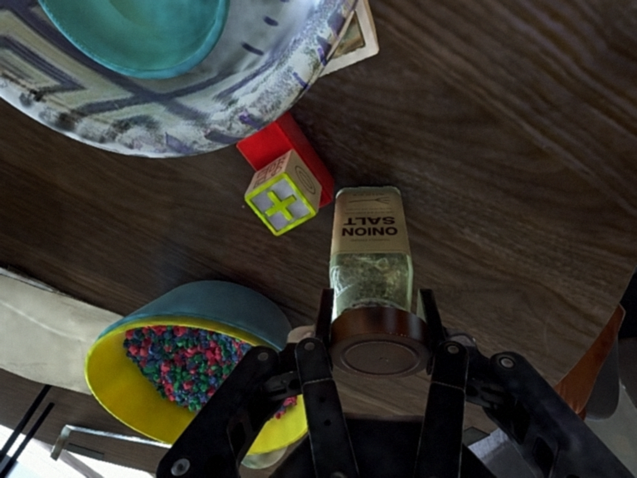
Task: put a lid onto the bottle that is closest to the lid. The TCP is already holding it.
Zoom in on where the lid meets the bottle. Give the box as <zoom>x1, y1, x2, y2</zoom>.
<zoom>290, 220, 470, 400</zoom>
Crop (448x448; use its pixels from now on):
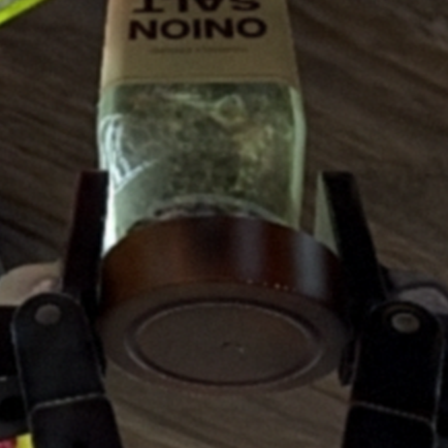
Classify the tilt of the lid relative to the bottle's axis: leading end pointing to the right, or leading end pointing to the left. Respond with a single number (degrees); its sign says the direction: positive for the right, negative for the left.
1
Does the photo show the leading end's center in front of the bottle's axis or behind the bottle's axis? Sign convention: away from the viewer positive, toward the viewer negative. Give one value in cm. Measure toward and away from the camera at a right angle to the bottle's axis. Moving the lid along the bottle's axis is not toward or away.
-0.8
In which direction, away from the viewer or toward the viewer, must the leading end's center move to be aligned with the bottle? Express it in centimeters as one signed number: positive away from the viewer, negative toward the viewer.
0.8
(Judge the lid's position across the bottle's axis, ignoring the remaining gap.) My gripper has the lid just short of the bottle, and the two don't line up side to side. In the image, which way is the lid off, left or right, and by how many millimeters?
Right, 3 mm
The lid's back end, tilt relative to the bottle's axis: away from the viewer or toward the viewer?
Away
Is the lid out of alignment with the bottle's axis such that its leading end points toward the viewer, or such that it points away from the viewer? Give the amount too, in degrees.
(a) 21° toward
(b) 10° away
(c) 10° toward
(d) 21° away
c
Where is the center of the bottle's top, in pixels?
(203, 263)
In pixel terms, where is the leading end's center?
(220, 282)
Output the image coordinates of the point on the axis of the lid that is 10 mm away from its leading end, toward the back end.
(221, 333)
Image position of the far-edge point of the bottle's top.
(206, 326)
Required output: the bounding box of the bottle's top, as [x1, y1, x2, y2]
[106, 194, 302, 325]
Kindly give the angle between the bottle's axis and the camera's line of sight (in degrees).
49°
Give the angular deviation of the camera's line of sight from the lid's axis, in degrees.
61°
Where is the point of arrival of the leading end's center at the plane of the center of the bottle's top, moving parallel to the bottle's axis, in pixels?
(218, 236)
